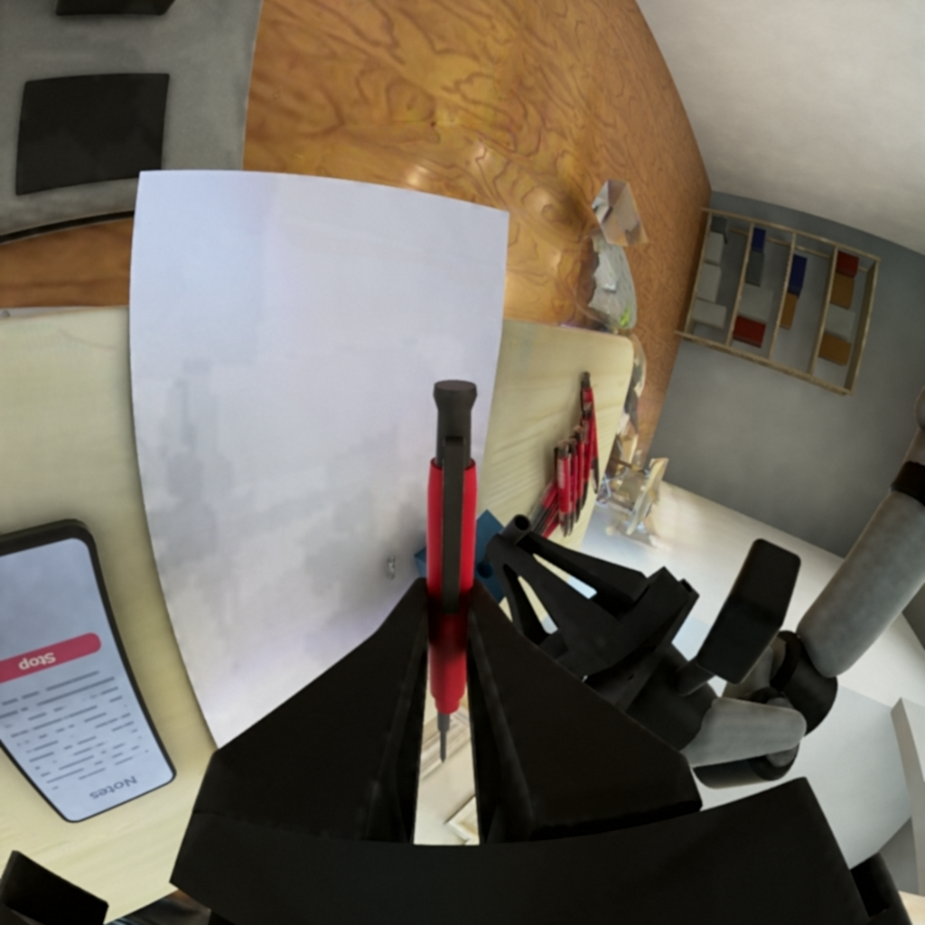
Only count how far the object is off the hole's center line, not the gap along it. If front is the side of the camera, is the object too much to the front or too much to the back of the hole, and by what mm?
Too much to the back, 2 mm.

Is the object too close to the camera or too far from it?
Too far

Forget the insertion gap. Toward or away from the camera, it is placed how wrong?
Too far away from the camera

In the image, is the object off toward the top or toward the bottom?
Top

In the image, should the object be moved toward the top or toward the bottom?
Bottom

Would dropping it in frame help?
Yes

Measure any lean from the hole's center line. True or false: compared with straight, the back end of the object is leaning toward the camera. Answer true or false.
true

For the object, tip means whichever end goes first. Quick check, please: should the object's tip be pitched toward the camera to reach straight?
Yes

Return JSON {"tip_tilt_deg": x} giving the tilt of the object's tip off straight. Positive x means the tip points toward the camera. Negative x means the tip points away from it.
{"tip_tilt_deg": -11}
